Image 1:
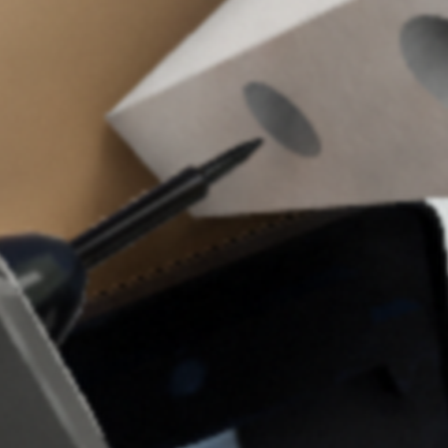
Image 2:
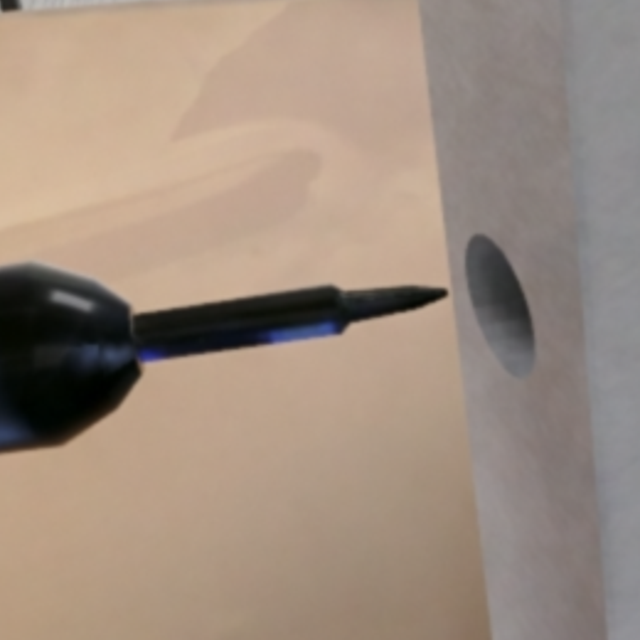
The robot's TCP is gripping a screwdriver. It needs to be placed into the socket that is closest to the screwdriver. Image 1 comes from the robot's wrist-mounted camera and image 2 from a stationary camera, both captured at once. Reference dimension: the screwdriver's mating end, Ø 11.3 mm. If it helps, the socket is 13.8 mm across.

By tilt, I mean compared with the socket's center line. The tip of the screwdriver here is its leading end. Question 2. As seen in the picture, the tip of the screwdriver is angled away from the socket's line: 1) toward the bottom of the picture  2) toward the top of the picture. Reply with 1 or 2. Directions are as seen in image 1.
1

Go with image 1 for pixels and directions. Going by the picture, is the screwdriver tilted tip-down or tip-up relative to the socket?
tip-down

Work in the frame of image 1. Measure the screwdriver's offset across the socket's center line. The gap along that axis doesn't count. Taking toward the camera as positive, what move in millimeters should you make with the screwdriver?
-2.4 mm

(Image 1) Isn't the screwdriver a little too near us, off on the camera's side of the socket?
Yes

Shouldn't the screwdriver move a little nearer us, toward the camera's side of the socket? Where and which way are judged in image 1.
No
